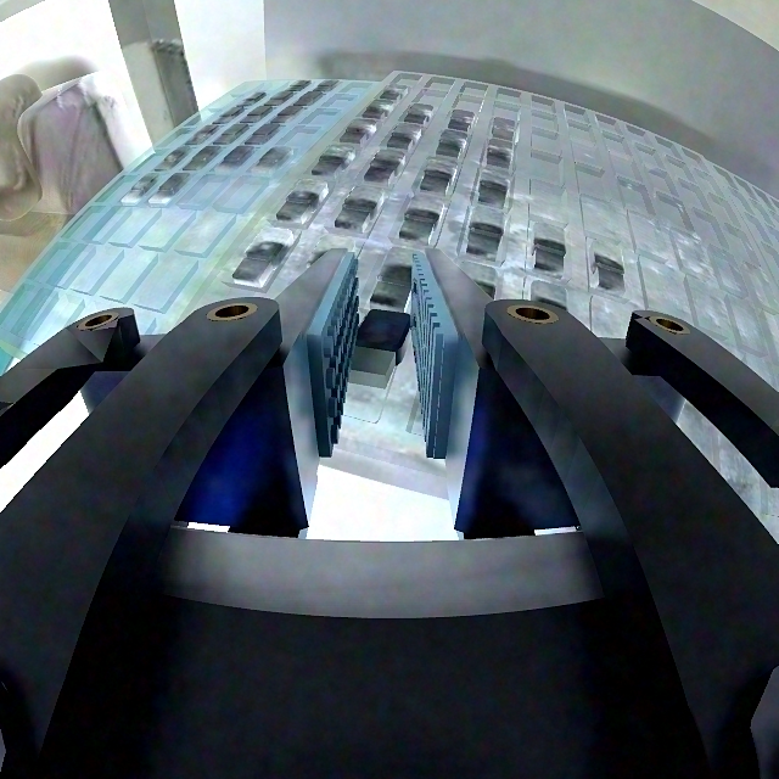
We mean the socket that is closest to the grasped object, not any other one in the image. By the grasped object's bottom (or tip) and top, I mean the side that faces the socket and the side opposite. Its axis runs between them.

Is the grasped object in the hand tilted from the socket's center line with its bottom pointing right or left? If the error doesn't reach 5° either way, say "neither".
neither

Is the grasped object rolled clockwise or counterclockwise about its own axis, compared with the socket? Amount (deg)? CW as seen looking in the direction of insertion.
counterclockwise, 1°

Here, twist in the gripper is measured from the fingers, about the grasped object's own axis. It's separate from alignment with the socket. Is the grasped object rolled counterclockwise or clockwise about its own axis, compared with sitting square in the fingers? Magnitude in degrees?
clockwise, 15°

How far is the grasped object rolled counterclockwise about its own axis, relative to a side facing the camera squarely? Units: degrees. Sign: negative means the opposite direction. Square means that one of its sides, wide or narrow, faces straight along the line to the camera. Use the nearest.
-17

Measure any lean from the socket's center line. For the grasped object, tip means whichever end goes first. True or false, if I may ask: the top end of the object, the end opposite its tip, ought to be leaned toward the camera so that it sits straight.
True

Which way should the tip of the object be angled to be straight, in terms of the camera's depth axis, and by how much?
Away from the camera, 20°

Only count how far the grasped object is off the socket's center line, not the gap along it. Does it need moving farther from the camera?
Yes.

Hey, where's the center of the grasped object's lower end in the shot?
[378, 356]

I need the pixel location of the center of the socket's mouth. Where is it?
[363, 365]

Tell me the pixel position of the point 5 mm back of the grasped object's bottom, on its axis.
[378, 341]

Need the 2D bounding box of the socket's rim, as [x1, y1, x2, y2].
[313, 315, 409, 423]

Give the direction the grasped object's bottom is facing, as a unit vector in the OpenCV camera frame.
[0.00, 0.75, 0.66]

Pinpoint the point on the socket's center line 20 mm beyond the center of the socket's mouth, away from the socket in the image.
[360, 323]

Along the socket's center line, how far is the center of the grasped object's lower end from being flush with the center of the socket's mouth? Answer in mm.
7.7 mm

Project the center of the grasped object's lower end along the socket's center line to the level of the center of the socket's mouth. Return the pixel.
[379, 370]

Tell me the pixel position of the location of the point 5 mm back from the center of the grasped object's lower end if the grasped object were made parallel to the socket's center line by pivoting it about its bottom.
[378, 346]
